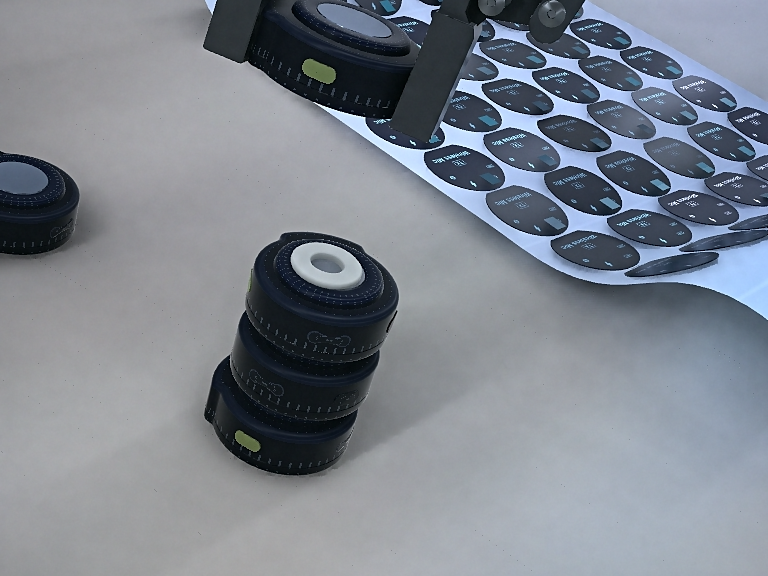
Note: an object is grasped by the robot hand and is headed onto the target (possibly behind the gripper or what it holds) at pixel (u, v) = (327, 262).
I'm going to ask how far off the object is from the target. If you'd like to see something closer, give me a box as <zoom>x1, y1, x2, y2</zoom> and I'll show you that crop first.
<zoom>80, 0, 540, 460</zoom>
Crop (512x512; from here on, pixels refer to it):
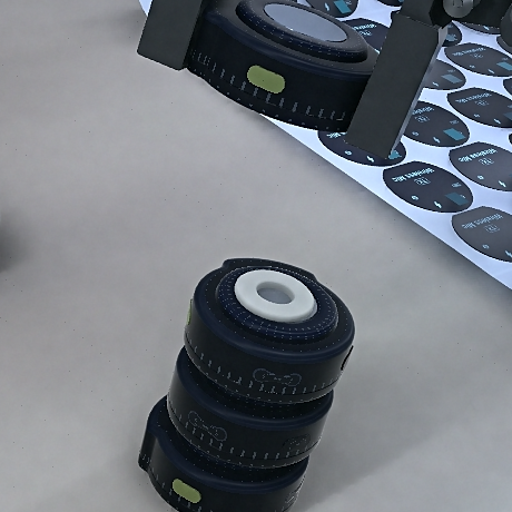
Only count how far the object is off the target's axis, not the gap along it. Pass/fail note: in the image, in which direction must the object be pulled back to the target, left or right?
Right
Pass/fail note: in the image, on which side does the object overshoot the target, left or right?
Left
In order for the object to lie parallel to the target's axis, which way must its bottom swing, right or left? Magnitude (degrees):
4° right
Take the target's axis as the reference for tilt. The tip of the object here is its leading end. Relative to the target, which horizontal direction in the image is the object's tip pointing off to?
Left
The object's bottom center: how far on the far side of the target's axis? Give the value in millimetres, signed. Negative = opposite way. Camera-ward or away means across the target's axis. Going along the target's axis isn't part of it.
+0.4
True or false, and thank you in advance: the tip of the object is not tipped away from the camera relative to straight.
True
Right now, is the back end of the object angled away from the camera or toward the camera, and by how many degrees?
Away from the camera, 7 degrees
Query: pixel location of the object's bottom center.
[275, 89]
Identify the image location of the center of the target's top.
[275, 291]
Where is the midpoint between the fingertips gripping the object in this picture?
[277, 81]
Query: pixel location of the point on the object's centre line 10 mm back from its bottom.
[295, 32]
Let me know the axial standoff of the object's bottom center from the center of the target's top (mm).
36.6
